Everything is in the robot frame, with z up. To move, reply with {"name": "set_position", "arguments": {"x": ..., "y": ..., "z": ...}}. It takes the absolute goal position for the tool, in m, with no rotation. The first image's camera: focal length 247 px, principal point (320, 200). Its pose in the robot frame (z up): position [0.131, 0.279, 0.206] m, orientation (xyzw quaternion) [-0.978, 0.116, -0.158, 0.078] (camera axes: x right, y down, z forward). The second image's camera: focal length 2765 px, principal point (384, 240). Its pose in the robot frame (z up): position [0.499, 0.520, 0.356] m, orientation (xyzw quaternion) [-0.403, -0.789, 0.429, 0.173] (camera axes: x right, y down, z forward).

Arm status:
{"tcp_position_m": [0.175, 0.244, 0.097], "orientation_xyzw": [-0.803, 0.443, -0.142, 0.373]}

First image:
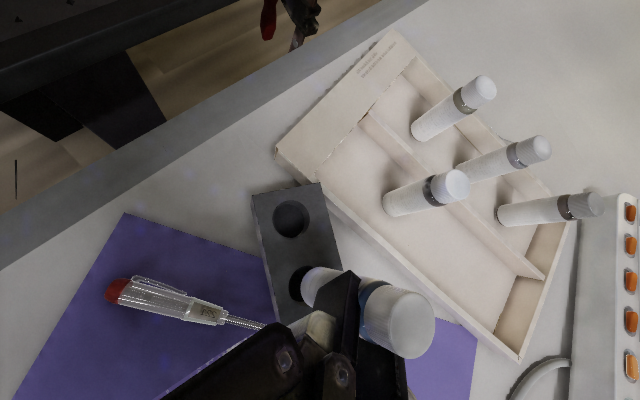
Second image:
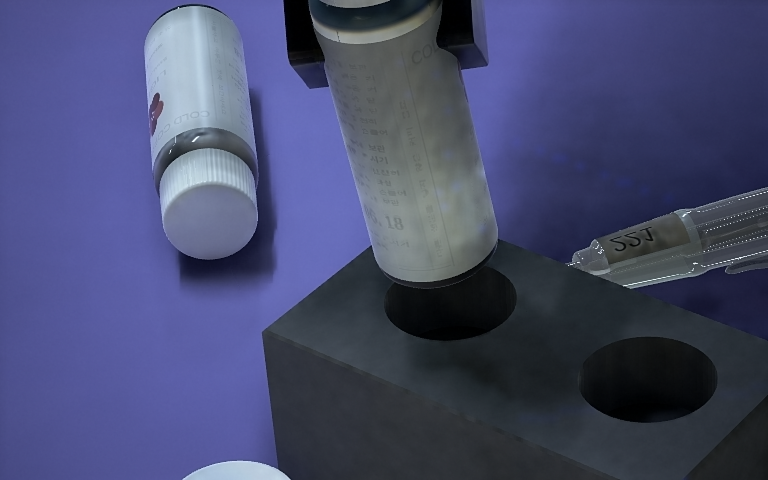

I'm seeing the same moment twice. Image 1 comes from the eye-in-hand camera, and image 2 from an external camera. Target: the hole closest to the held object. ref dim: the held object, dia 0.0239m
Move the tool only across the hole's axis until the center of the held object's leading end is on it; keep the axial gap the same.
{"name": "set_position", "arguments": {"x": 0.172, "y": 0.244, "z": 0.097}}
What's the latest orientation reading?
[-0.803, 0.443, -0.142, 0.373]
